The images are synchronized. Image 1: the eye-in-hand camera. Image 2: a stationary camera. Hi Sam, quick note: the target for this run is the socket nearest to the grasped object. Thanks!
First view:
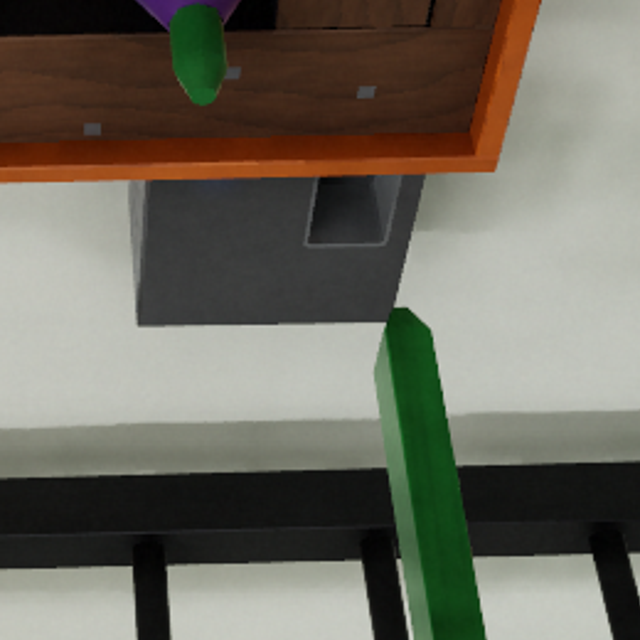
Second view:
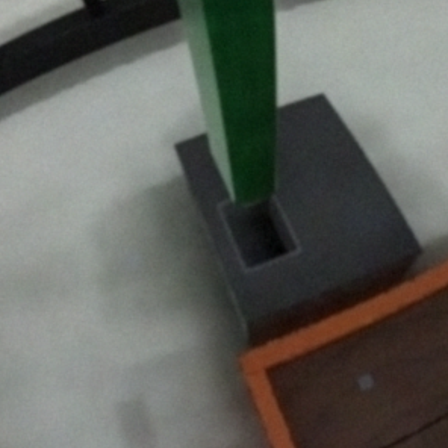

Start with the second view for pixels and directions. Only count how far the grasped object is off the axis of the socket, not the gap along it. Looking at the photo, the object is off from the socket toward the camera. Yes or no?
Yes
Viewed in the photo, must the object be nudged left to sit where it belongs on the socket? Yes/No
No
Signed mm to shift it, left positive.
-1.6 mm
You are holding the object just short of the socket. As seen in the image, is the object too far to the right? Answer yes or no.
No
